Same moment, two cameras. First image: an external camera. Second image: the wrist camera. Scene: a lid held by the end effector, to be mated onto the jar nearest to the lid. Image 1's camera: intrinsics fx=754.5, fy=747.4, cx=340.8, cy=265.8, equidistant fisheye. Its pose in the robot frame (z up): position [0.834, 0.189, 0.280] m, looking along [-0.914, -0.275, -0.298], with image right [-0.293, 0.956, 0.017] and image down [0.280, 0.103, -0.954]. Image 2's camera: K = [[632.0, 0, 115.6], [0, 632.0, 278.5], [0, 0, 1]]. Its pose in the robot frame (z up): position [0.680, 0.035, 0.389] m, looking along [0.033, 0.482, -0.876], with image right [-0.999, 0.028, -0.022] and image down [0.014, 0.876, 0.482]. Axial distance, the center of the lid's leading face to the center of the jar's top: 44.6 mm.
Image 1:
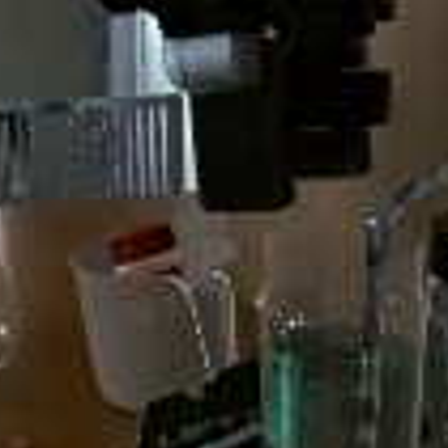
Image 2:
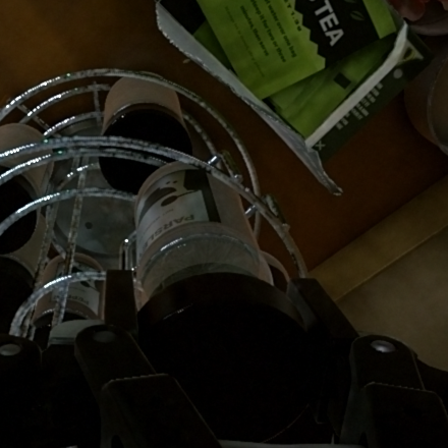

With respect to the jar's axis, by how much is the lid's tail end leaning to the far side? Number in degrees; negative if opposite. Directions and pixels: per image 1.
0

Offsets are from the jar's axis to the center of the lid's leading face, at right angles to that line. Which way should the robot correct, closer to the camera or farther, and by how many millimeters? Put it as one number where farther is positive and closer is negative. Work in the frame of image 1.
-1 mm

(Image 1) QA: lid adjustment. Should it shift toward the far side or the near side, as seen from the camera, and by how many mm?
Near side, 1 mm
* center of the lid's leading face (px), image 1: (299, 118)
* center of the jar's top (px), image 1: (343, 292)
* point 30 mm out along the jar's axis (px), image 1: (345, 178)
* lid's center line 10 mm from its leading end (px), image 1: (300, 77)
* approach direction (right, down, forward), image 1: [-0.02, 0.95, 0.30]
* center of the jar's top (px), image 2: (204, 297)
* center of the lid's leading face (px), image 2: (215, 350)
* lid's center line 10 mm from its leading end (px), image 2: (220, 375)
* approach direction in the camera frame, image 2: [0.02, -0.48, 0.88]
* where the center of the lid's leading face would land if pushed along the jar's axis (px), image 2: (198, 266)
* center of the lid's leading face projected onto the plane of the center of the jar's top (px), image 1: (299, 290)
